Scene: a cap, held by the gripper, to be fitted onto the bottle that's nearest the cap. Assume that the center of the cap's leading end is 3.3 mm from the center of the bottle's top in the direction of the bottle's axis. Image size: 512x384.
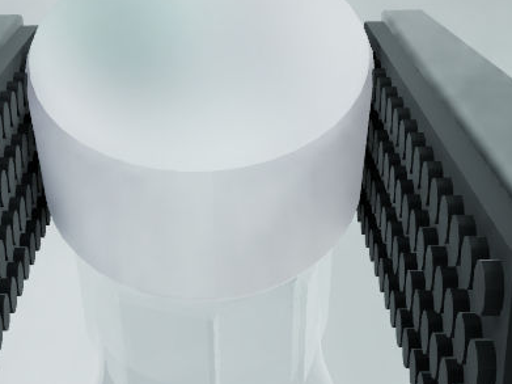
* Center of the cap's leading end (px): (203, 189)
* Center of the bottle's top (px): (203, 230)
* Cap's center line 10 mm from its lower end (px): (201, 118)
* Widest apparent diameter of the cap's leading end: 307 px
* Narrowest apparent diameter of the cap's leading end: 220 px
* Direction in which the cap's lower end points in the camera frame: [0.01, 0.59, 0.81]
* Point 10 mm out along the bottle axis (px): (200, 154)
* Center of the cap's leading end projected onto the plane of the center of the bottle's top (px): (204, 213)
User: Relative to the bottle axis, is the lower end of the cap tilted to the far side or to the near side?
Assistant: Far side
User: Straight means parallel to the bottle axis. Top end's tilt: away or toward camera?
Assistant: toward
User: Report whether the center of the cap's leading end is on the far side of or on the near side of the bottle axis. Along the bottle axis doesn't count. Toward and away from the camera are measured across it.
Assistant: Far side
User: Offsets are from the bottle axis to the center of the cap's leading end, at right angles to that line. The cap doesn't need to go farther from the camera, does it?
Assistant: No, it doesn't.
